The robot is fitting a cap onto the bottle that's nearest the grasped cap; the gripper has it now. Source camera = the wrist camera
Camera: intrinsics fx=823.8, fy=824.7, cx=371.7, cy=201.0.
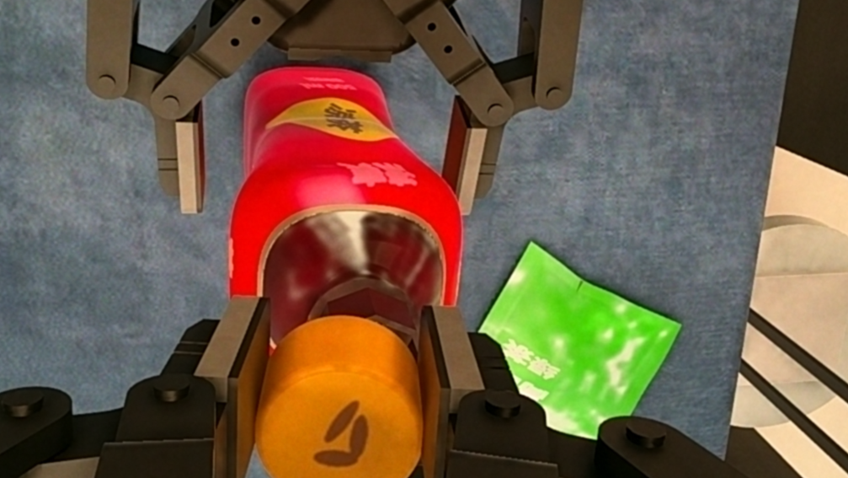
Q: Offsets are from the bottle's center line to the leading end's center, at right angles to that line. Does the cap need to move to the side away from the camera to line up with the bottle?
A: Yes
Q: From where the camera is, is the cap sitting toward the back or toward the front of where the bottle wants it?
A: front
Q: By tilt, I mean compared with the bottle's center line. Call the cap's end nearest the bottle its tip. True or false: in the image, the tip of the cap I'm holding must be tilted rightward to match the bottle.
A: False
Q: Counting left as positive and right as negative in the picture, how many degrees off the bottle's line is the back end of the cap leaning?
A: 7°
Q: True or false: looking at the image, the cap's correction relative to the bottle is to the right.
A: True
